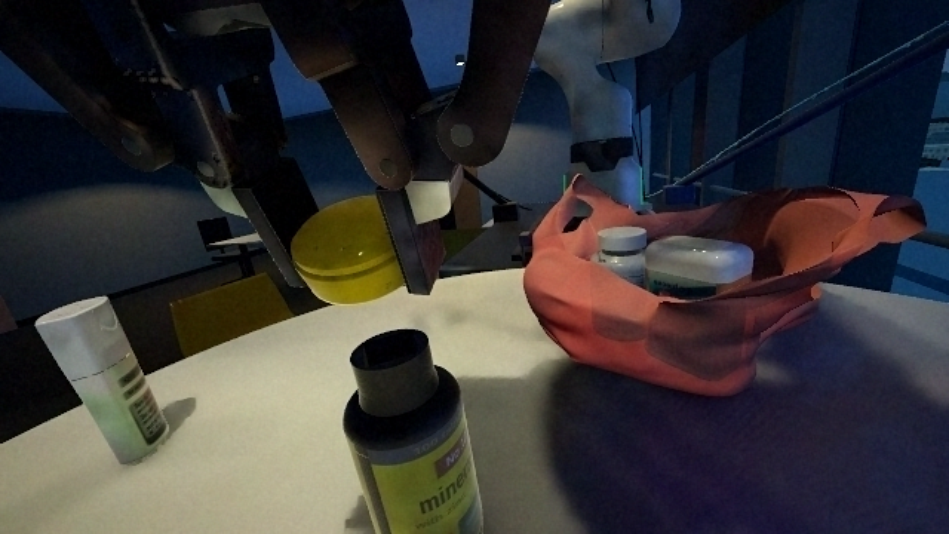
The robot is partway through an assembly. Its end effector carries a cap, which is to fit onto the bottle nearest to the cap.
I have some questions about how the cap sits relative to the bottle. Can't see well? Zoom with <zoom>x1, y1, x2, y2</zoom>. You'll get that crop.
<zoom>240, 150, 510, 420</zoom>
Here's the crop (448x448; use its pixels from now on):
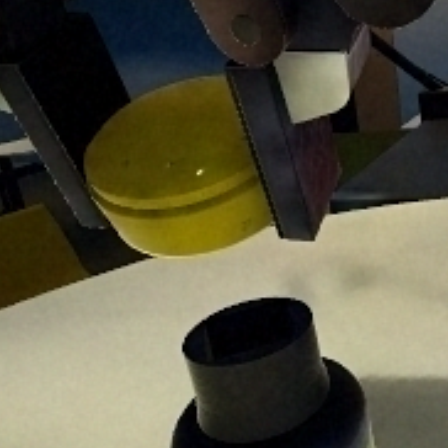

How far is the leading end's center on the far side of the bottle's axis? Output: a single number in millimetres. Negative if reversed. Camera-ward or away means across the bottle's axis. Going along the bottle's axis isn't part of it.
-9.6

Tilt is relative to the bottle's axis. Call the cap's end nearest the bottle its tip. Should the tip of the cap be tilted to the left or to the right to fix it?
The tip should be tilted to the left.

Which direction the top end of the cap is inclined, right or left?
It is inclined to the left.

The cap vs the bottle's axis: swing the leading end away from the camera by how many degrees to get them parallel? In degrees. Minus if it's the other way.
-24

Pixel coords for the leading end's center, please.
(211, 184)

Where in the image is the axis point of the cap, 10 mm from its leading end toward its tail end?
(194, 147)

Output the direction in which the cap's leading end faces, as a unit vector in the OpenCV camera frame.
[0.11, 0.73, 0.68]

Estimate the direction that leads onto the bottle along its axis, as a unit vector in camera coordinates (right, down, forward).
[0.13, 0.95, 0.29]

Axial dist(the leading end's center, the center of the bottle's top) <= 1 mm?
no

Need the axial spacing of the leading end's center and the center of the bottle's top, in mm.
39.2

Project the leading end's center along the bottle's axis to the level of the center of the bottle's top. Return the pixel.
(250, 347)

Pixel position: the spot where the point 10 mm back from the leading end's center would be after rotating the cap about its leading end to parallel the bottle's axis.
(200, 137)
